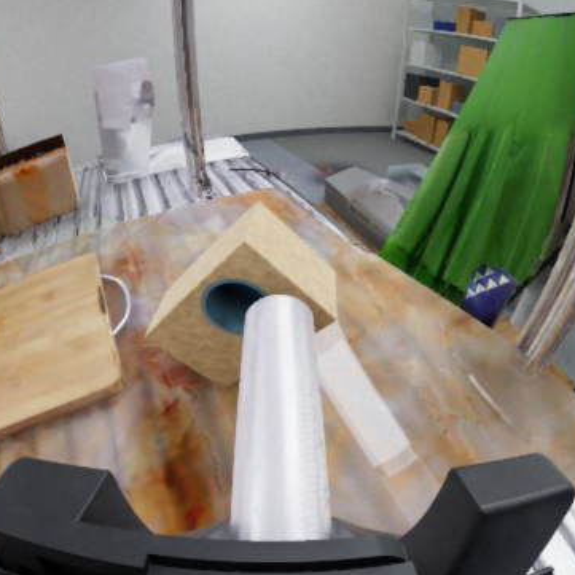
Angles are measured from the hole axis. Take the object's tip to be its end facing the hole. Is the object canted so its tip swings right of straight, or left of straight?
Left
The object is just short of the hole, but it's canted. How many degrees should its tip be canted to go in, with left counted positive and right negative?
-6°
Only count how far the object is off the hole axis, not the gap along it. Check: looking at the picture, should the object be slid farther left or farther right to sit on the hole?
Farther left
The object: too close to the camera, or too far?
Too close
